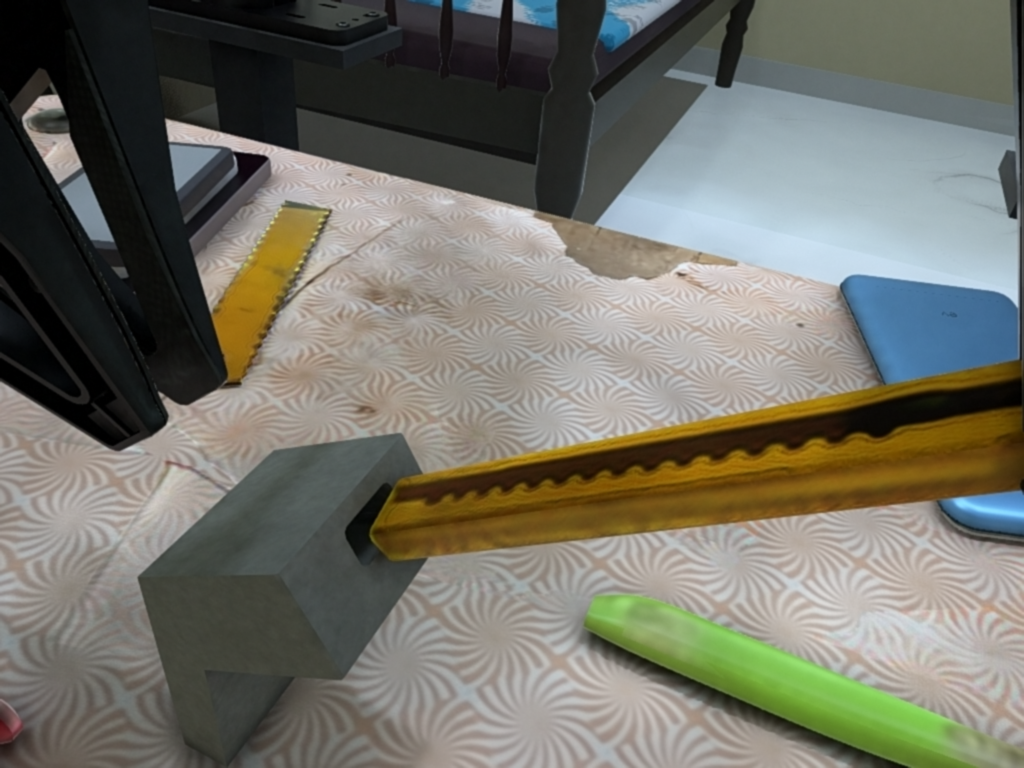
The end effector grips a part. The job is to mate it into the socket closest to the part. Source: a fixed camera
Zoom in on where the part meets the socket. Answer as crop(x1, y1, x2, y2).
crop(290, 330, 700, 740)
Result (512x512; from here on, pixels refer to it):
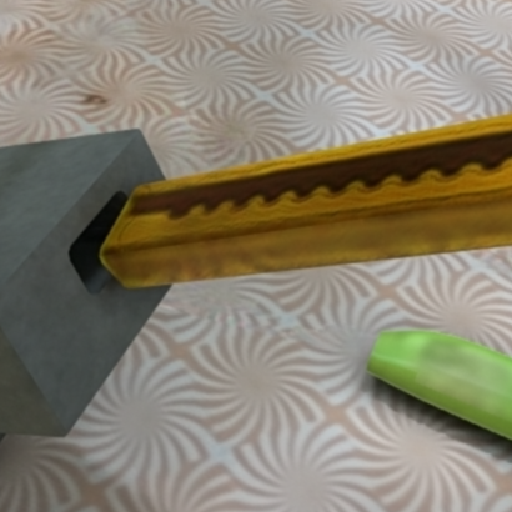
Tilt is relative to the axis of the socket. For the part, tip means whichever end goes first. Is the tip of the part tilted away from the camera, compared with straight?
Yes
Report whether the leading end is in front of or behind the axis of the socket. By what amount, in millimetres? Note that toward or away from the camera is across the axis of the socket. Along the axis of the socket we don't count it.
3 mm behind
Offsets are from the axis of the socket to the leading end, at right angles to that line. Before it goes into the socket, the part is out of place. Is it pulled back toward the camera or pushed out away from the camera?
Pushed out
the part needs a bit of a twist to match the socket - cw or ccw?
cw
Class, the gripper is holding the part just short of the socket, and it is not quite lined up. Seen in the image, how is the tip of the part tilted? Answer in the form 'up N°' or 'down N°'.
down 4°
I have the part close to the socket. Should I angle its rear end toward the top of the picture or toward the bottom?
Bottom
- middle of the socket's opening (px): (107, 241)
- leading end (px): (129, 236)
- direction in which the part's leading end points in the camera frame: [-0.79, 0.20, 0.57]
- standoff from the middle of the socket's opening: 1 mm
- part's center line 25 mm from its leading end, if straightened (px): (277, 227)
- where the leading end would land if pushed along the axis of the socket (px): (121, 237)
